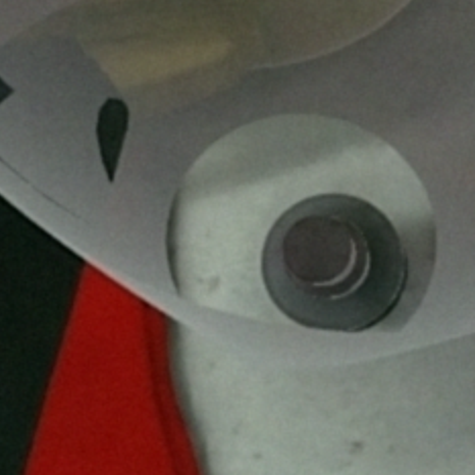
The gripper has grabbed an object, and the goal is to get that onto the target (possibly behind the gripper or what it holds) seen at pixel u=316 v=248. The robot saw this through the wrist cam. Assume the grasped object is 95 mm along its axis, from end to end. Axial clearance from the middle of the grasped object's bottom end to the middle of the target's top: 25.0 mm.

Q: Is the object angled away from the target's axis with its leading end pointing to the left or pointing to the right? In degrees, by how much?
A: left, 10°
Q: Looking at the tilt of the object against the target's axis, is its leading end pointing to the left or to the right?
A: left
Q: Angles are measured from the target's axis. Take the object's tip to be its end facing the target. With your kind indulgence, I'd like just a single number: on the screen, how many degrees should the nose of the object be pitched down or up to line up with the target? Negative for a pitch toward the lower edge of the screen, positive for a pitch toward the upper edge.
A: +7°
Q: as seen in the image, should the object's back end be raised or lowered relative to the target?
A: it should be lowered.
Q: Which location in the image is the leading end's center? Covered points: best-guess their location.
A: (302, 236)
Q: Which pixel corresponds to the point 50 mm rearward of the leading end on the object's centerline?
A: (320, 126)
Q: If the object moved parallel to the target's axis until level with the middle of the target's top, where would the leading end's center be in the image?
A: (316, 248)
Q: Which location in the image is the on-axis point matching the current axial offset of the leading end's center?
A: (301, 235)
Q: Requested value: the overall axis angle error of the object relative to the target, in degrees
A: 12°
